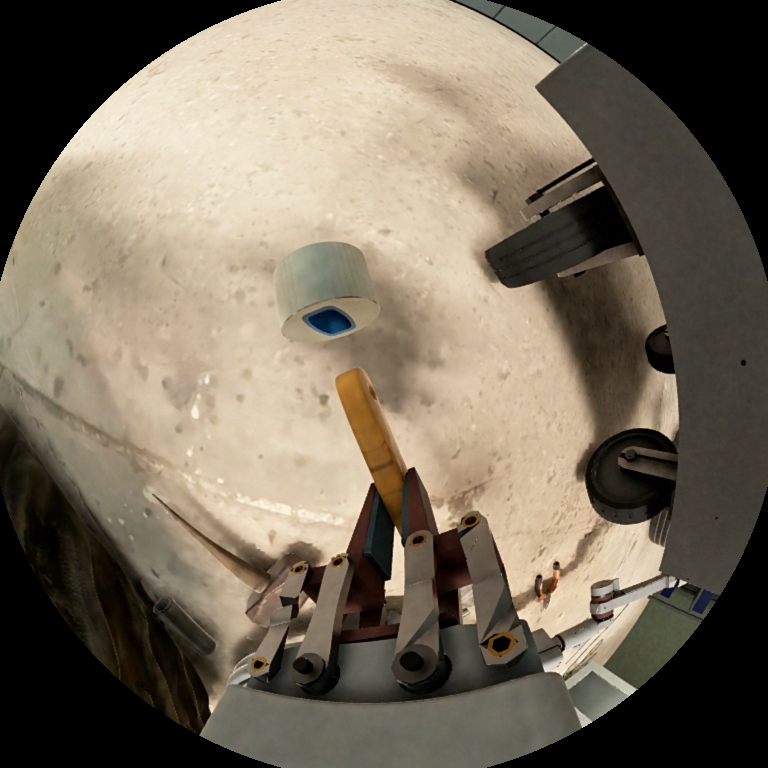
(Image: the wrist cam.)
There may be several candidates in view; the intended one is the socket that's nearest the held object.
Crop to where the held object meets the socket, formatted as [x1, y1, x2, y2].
[180, 220, 470, 510]
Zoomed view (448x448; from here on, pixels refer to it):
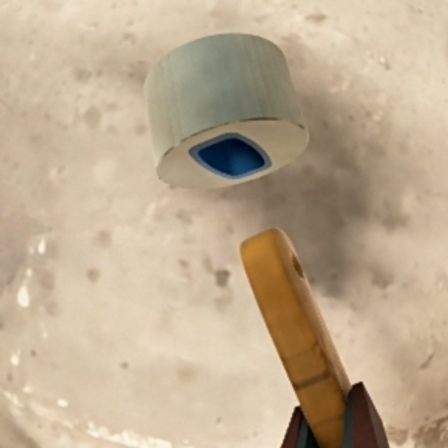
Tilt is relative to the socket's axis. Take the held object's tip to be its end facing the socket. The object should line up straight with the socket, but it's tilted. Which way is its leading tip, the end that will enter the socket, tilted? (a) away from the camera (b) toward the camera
a
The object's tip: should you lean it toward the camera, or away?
toward
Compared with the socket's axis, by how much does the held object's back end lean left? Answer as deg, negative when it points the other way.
-6.4
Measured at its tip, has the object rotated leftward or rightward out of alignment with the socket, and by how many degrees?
Leftward, 6.4°
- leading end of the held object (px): (262, 236)
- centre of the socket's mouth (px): (233, 158)
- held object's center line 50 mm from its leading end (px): (311, 356)
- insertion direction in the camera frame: [-0.27, -0.96, 0.13]
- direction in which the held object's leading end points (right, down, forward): [-0.38, -0.89, 0.25]
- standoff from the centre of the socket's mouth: 34 mm
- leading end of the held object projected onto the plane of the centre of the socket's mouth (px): (242, 158)
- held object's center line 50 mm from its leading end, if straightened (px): (296, 361)
